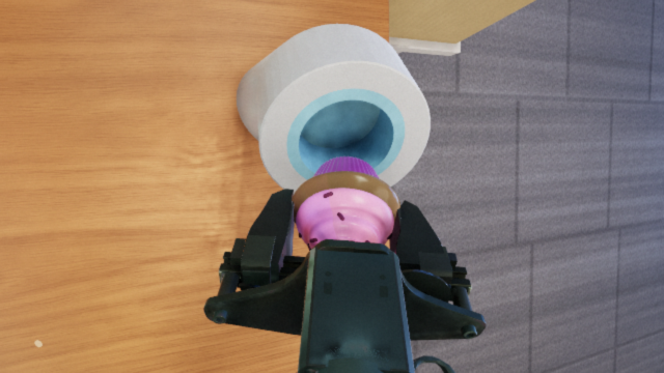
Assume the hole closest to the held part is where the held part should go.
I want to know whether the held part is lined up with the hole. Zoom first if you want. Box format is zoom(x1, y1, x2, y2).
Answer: zoom(220, 40, 430, 250)
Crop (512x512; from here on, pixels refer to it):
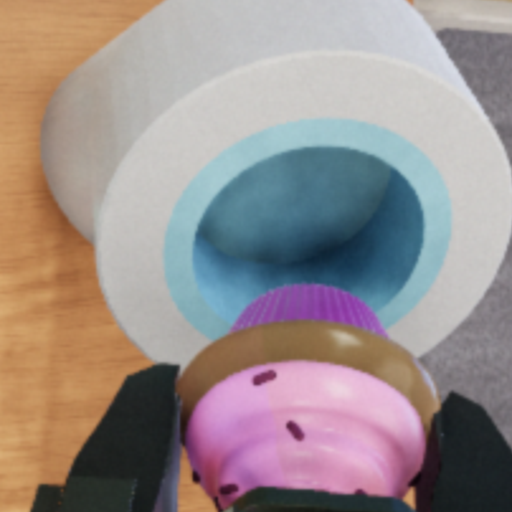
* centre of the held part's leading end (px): (308, 334)
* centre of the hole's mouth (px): (309, 250)
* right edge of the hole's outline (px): (424, 215)
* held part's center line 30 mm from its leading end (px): (305, 446)
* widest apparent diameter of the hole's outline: 238 px
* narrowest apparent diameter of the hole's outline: 187 px
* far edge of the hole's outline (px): (333, 334)
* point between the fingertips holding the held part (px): (304, 410)
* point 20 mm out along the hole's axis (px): (327, 307)
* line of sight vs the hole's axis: 38°
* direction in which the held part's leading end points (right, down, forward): [0.04, -0.72, 0.70]
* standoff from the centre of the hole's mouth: 23.0 mm
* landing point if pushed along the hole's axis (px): (289, 268)
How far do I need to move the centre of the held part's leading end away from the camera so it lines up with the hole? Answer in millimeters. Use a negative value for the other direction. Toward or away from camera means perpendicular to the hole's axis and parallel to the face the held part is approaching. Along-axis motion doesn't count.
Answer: -3.1
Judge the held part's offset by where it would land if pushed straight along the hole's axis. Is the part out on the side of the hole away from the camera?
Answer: Yes
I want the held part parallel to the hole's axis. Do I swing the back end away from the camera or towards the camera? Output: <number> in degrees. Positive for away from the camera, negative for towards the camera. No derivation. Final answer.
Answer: 0
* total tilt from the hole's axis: 12°
